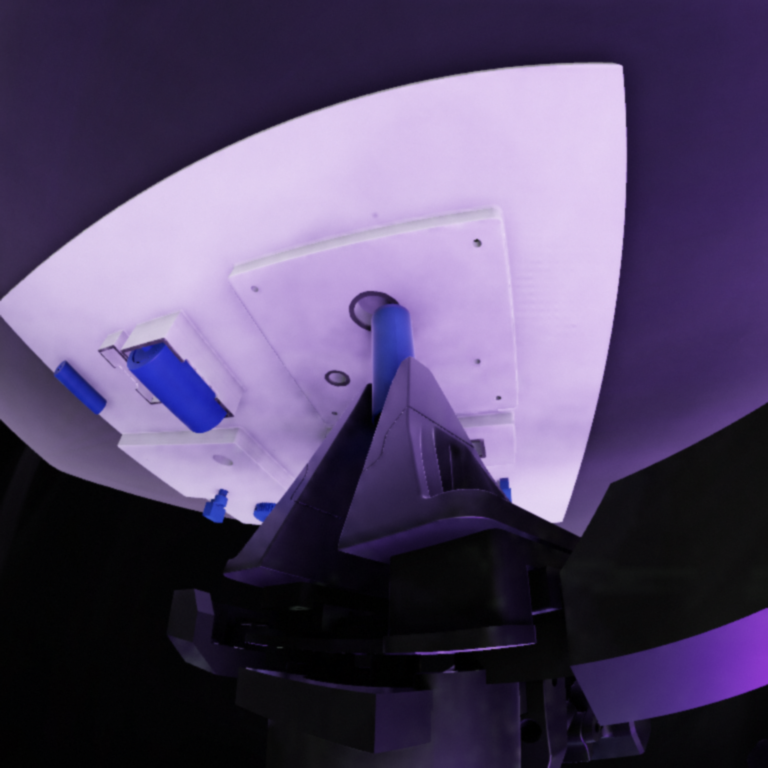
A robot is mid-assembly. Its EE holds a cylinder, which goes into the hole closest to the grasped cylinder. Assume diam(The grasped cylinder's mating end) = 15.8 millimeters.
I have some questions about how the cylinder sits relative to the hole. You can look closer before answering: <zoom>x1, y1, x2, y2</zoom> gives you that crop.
<zoom>320, 260, 470, 410</zoom>
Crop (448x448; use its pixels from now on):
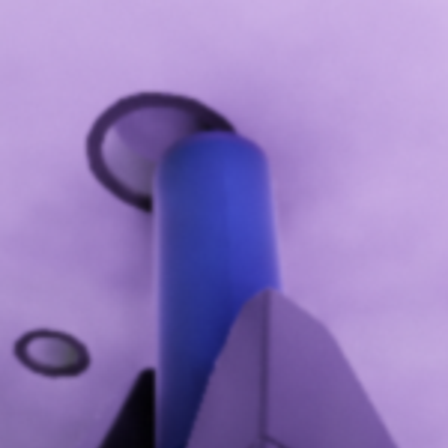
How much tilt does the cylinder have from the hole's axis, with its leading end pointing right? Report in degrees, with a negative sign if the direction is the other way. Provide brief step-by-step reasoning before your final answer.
Leading end at [213, 173]
20 mm back along its center line: [220, 281]
If it were straight, that would be at [198, 281]
The difference has a component of 21.1 px right
At about 8.17 px/mm, that's 21.1 / 8.17 = 2.6 mm
Its rear end leans asin(2.6 / 20) = 7° that way, so its leading end points left
Final answer: -7
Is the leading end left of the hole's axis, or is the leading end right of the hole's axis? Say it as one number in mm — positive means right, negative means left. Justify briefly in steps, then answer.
Leading end at [213, 173], hole at [164, 156]
Gap along the axis ≈ 3.3 mm
Pushed straight in, it lands at [215, 158]
Its miss has a component of 50.3 px right
Scale that way ≈ 7.33 px/mm
Offset = 50.3 / 7.33 = 6.9 mm
Final answer: 6.9
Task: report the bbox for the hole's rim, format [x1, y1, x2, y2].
[102, 106, 227, 201]
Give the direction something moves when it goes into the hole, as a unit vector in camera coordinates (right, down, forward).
[0.10, -0.78, 0.62]
